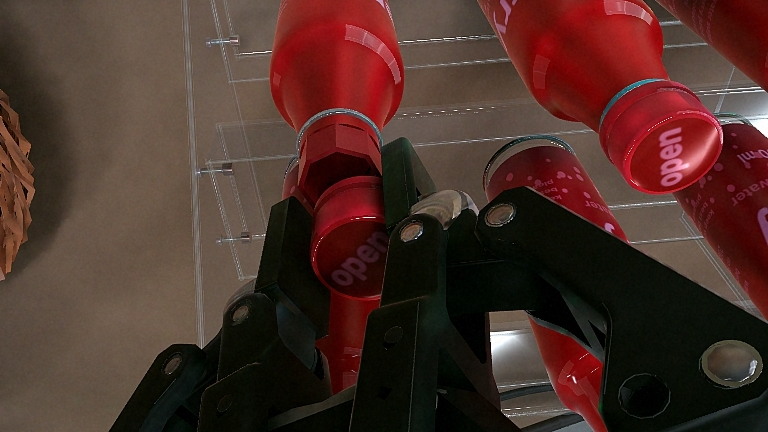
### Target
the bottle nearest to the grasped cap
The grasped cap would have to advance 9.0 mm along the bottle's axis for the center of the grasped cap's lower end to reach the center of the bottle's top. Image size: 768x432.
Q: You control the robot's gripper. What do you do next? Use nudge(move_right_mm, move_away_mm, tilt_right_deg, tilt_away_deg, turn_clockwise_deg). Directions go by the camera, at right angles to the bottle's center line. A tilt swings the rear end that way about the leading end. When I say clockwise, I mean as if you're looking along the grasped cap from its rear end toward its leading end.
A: nudge(-6.3, -6.9, 4, 6, 0)
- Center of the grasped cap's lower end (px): (365, 222)
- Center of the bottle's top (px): (340, 183)
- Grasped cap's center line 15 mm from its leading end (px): (364, 255)
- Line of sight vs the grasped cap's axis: 34 deg
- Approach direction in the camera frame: [-0.07, -0.62, 0.78]
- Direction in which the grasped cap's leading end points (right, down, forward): [-0.01, -0.55, 0.84]
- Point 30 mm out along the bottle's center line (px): (342, 256)
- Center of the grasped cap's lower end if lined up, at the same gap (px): (341, 203)
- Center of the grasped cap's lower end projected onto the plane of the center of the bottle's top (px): (364, 202)
